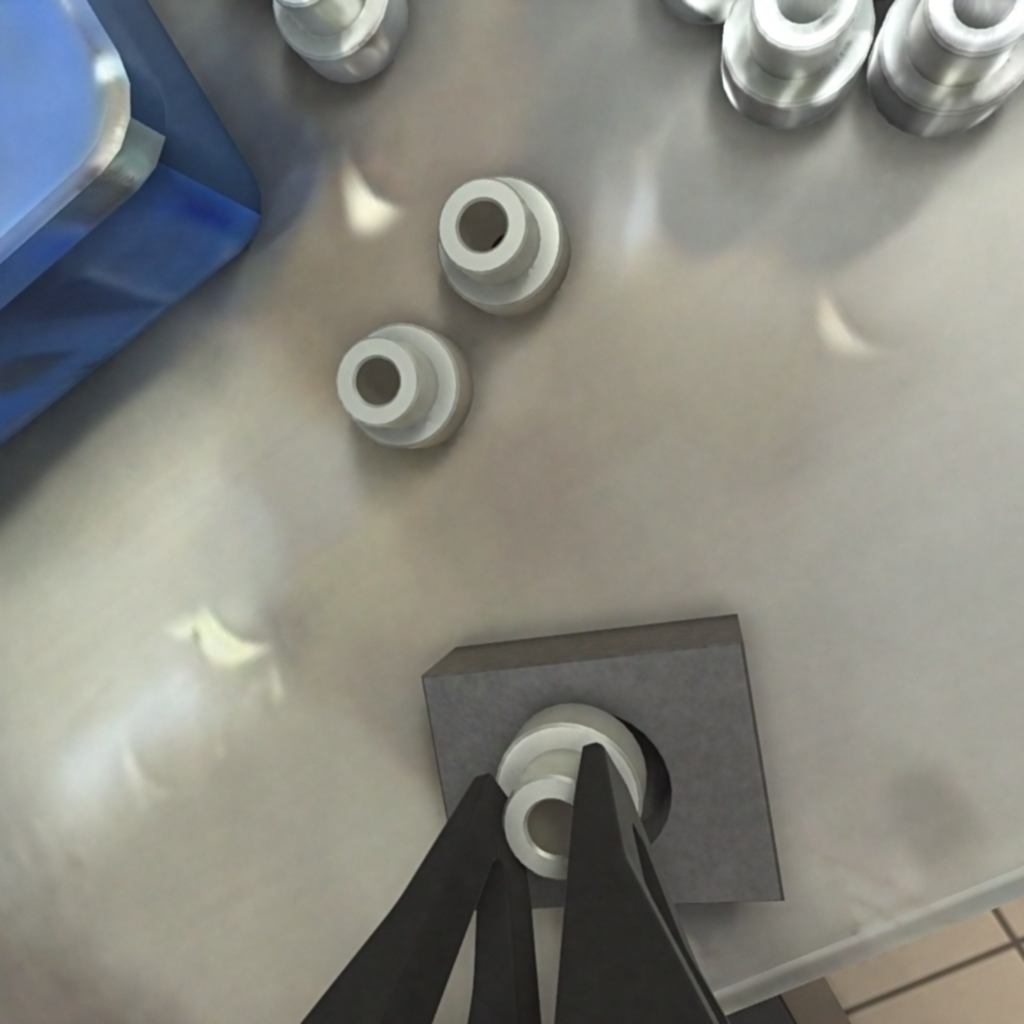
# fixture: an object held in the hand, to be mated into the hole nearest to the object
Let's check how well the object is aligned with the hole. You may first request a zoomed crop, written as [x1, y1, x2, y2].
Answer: [410, 610, 710, 910]
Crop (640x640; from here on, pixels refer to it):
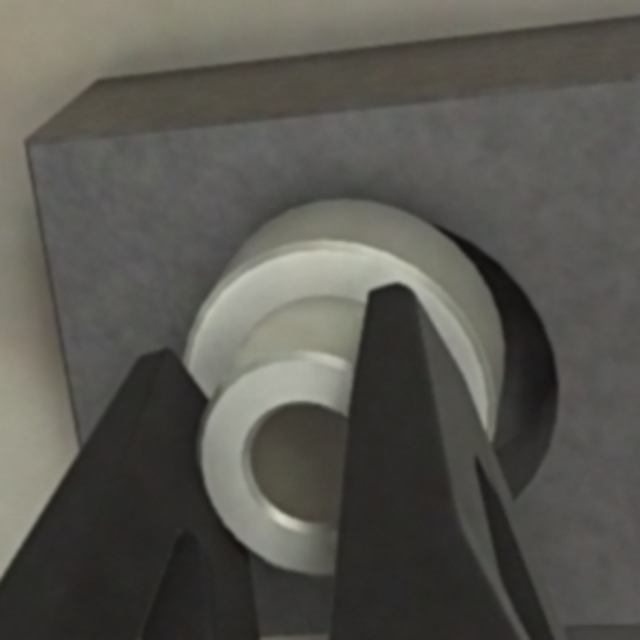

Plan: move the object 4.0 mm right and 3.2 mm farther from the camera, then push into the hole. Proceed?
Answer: Yes. It's already straight, so go ahead.

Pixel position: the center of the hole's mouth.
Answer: (386, 379)

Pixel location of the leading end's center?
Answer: (355, 343)

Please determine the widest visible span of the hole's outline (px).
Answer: 350

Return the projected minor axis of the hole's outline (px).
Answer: 314

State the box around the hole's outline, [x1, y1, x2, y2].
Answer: [221, 214, 558, 541]

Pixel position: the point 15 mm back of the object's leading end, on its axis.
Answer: (330, 410)

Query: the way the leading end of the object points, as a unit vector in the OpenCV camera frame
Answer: [0.23, -0.08, 0.97]

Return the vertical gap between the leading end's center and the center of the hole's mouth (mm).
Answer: 2.0

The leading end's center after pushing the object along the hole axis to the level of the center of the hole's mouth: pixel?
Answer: (358, 335)

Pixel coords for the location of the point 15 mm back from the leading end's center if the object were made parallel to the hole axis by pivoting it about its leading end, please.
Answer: (330, 410)
